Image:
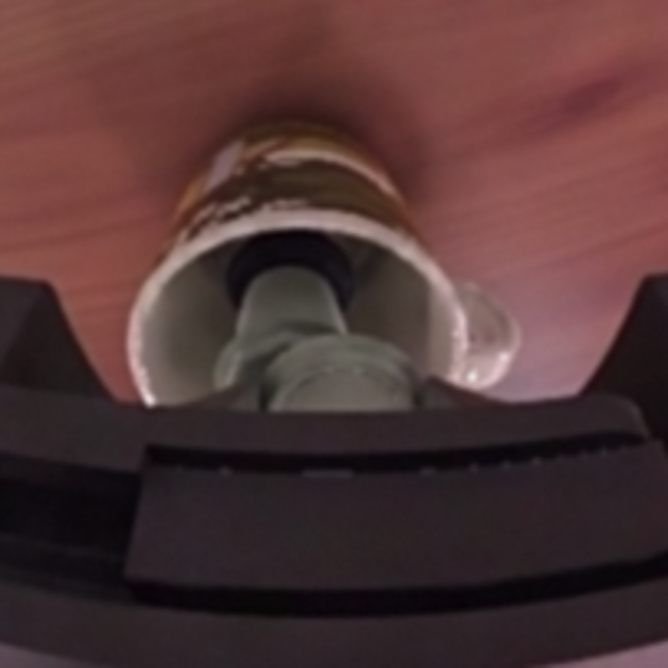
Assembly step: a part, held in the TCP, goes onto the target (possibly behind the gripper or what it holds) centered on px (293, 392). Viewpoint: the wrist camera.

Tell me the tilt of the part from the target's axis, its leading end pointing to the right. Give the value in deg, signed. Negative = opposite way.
4
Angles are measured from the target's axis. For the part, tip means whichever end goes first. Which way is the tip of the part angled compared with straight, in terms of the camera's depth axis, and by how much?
Away from the camera, 9°
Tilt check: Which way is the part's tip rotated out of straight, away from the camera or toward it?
The tip is rotated 9° away from the camera.
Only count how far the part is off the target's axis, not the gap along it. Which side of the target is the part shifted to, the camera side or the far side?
The camera side, 2.1 mm.
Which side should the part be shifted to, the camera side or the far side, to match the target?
The far side, 2.1 mm.
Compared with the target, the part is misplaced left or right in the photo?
Right
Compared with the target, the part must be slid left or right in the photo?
Left
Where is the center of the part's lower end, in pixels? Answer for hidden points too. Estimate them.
(342, 404)
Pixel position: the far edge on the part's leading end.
(346, 468)
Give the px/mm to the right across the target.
4.5
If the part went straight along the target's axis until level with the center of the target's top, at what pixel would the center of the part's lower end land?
(339, 382)
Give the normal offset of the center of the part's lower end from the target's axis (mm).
10.5
